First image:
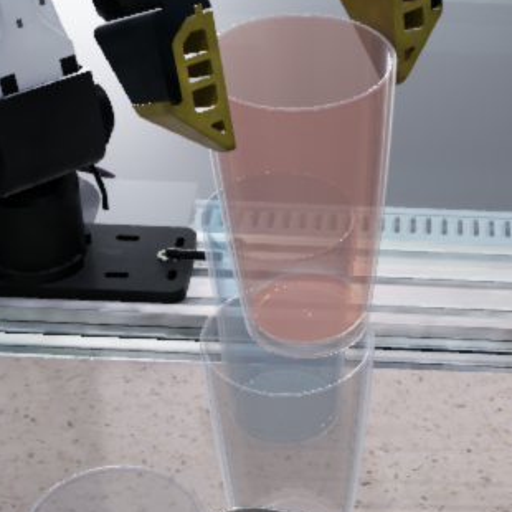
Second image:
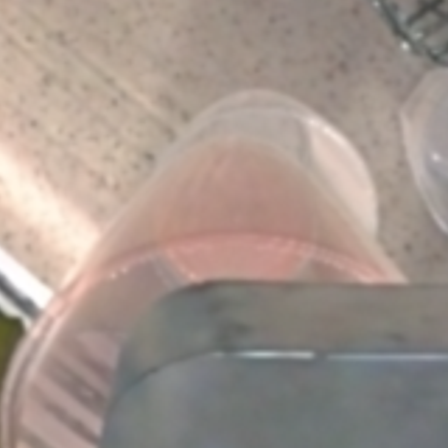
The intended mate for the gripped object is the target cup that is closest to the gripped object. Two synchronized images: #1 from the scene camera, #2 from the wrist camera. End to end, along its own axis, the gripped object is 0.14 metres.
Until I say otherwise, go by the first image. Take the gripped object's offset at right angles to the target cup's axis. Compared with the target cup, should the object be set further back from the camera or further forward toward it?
Further forward
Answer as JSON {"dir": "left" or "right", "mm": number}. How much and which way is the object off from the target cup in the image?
{"dir": "right", "mm": 9.5}
